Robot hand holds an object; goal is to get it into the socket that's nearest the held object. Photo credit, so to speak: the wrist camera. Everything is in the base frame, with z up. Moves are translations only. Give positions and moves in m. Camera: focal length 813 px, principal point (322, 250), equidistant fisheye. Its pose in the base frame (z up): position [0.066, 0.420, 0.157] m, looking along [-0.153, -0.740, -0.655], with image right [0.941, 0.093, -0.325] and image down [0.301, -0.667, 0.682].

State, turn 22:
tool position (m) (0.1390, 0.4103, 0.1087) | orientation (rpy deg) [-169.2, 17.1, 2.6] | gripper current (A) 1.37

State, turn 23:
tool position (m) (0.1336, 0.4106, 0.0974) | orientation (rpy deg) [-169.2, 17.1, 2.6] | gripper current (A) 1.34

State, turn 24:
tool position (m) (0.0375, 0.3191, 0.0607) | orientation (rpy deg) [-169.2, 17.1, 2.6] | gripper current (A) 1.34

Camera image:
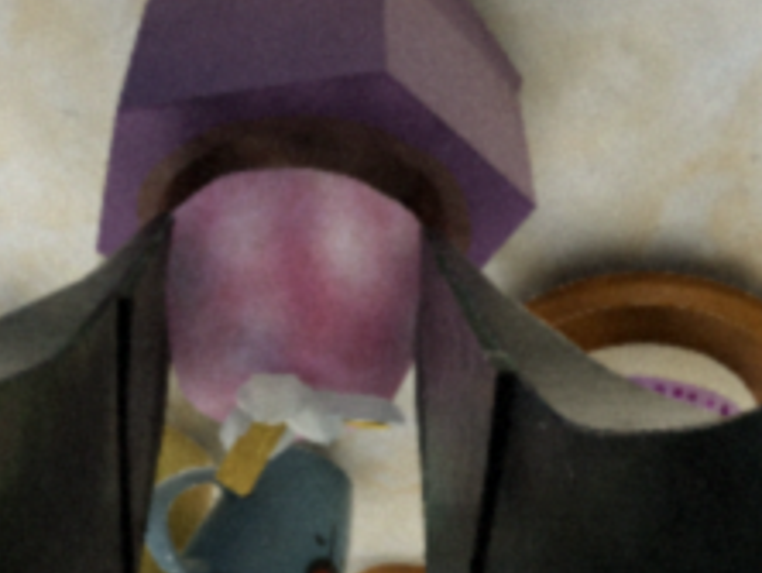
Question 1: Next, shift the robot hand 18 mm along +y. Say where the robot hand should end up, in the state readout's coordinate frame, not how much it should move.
(0.0375, 0.3371, 0.0607)

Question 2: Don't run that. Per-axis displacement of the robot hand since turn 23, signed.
(-0.0961, -0.0915, -0.0367)

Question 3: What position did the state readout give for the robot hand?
(0.0375, 0.3191, 0.0607)
